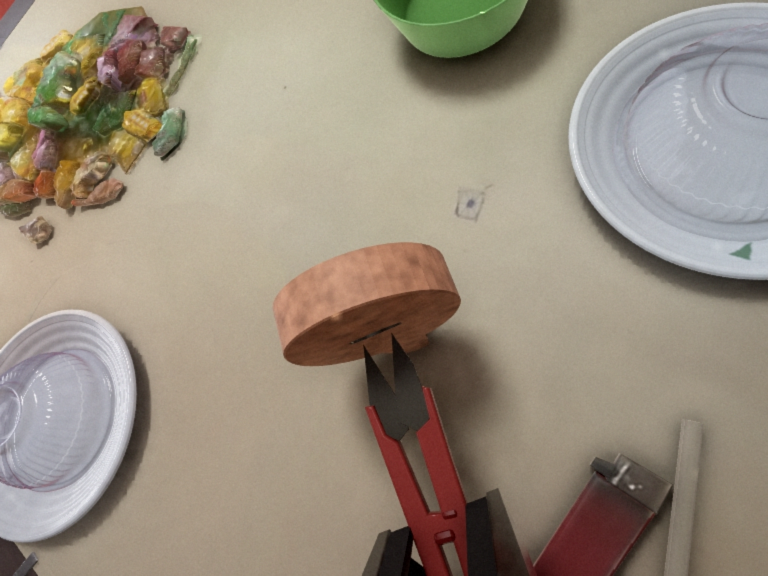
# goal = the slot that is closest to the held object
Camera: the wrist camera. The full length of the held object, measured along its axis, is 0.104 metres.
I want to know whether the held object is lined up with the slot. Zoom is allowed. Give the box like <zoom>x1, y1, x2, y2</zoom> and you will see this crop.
<zoom>260, 260, 520, 520</zoom>
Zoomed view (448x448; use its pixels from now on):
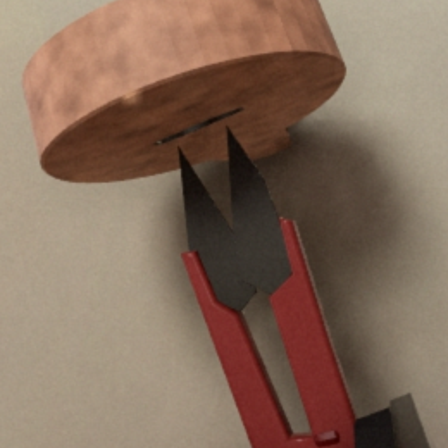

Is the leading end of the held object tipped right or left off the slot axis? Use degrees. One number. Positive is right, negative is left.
-1
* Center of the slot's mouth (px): (198, 126)
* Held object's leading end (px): (202, 135)
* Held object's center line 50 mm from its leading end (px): (281, 370)
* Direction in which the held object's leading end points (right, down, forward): [-0.32, -0.88, 0.34]
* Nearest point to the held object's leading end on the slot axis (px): (200, 133)
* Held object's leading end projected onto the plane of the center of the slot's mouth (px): (200, 129)
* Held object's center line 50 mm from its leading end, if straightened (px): (278, 371)
